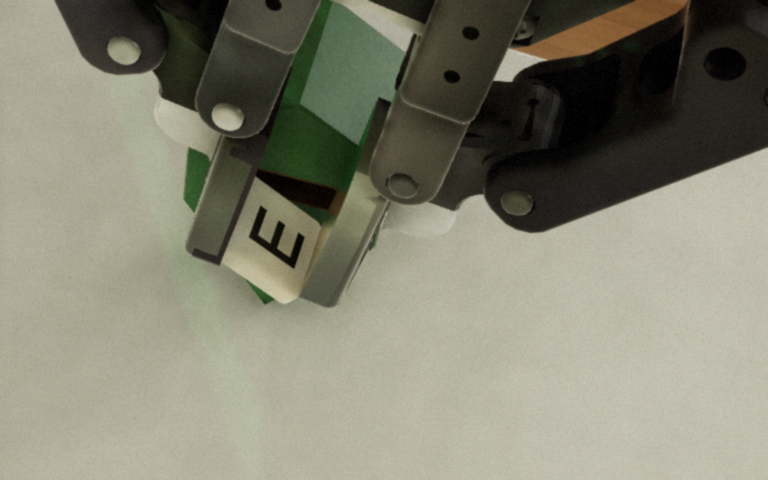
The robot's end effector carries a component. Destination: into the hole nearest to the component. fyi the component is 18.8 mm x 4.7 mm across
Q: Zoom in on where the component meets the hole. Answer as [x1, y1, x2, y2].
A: [210, 120, 400, 310]
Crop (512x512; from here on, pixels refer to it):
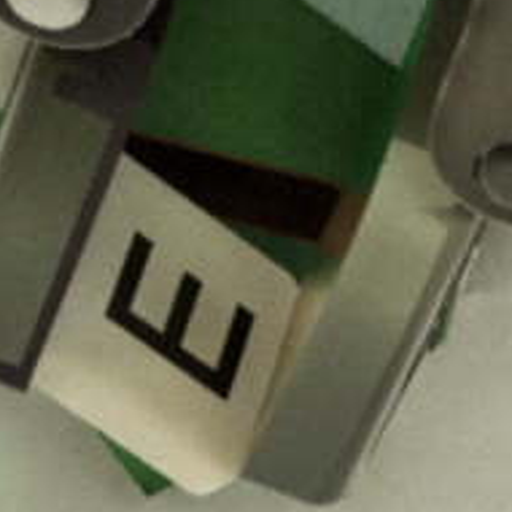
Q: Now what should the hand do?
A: Twist the component 31.7° counterclockwise, as seen from its rear end. Then push it straight in.
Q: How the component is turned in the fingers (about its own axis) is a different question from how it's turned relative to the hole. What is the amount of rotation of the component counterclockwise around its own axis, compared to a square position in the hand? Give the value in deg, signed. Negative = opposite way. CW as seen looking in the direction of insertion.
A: -23.3
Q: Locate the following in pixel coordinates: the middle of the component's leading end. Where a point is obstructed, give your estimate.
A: (189, 220)
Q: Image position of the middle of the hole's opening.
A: (201, 182)
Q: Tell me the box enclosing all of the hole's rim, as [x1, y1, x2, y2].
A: [60, 117, 345, 245]
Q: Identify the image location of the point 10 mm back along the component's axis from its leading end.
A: (152, 325)
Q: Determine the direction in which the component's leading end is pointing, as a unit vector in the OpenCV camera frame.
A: [0.21, -0.75, 0.63]
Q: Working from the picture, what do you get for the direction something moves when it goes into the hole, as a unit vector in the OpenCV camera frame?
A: [0.19, -0.74, 0.65]
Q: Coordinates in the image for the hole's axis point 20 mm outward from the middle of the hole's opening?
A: (135, 391)
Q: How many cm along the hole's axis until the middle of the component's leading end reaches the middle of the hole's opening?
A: 0.39 cm
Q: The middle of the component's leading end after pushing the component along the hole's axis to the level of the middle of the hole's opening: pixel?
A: (202, 181)
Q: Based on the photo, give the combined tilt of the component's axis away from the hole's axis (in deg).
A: 2.0
